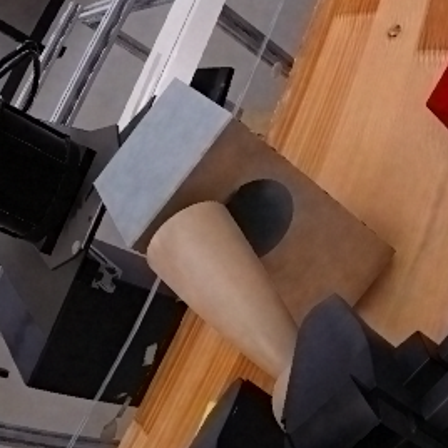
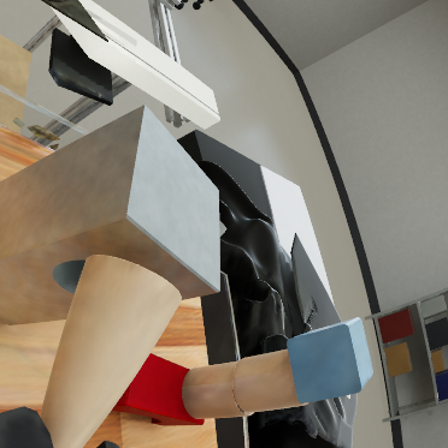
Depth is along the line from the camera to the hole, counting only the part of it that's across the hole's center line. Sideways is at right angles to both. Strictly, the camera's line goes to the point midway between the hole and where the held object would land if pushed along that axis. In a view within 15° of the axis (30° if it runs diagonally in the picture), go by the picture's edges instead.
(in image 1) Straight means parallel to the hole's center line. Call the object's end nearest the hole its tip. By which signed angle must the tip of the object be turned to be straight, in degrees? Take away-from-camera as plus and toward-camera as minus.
+17°

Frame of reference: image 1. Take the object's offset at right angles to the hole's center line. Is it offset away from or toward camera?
Toward

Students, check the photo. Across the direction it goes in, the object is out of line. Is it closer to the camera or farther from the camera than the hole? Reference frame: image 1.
Closer

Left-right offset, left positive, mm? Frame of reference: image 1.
15.2 mm

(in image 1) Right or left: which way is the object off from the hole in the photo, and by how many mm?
Left, 15.2 mm

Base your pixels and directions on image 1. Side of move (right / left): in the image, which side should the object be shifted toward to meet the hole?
Right
